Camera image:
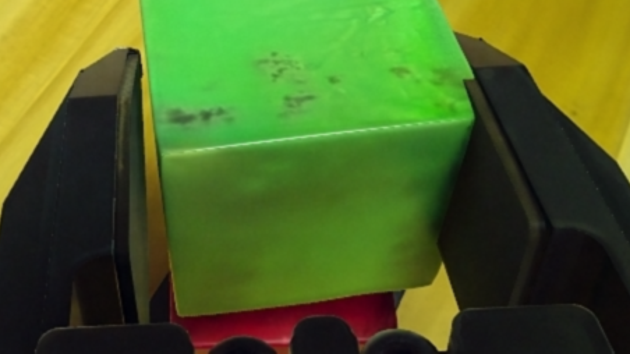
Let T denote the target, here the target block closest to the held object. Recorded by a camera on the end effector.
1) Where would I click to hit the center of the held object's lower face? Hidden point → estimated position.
[282, 197]
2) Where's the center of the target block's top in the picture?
[276, 236]
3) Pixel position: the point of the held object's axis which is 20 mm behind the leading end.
[287, 118]
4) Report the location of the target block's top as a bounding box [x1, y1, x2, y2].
[167, 139, 403, 348]
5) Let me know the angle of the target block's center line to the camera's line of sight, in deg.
25 deg
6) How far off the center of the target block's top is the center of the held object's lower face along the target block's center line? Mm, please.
14.5 mm
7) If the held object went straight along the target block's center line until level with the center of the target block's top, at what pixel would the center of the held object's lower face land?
[278, 234]
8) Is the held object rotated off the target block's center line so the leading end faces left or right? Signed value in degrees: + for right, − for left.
2
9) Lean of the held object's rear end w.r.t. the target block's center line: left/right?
left
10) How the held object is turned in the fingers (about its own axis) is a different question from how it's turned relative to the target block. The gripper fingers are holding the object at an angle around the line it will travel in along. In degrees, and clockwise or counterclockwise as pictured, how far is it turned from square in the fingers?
6 degrees, counterclockwise
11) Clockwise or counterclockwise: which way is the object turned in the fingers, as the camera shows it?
counterclockwise
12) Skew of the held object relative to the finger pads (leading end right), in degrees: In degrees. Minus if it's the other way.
-1
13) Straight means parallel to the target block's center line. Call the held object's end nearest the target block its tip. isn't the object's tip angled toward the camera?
yes
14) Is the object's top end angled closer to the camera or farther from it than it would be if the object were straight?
It's angled farther from the camera.
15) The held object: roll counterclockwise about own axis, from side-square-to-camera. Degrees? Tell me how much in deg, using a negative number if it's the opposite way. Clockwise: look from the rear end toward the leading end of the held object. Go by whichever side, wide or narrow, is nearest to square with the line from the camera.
14
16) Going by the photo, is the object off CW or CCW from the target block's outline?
It's off 6° CCW.
